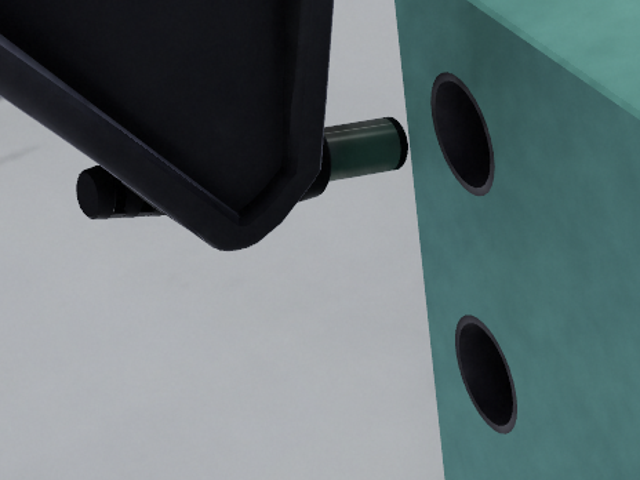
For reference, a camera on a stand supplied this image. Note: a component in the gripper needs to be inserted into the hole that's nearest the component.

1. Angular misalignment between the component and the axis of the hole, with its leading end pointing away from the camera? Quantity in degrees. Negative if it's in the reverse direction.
10

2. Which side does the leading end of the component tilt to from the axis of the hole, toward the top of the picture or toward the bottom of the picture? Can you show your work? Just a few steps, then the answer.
Leading end at x=395, y=142
30 mm back along its center line: x=140, y=185
If it were straight, that would be at x=129, y=231
The difference has a component of 39.4 px toward the top of the picture
At about 10.1 px/mm, that's 39.4 / 10.1 = 3.9 mm
Its tail end leans asin(3.9 / 30) = 7° that way, so its leading end points toward the bottom of the picture
=> Down

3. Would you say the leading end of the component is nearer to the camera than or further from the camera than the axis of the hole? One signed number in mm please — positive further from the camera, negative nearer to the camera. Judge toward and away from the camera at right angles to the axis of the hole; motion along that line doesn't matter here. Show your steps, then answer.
Leading end at x=395, y=142, hole at x=462, y=134
Gap along the axis ≈ 5.8 mm
Pushed straight in, it lands at x=444, y=126
Its miss has a component of 14.2 px further from the camera
Scale that way ≈ 3.88 px/mm
Offset = 14.2 / 3.88 = 3.7 mm
=> 3.7

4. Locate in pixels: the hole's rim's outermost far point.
x=441, y=141

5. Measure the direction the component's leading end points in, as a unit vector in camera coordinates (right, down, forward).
[0.87, -0.16, 0.46]

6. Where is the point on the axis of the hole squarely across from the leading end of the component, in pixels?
x=412, y=151
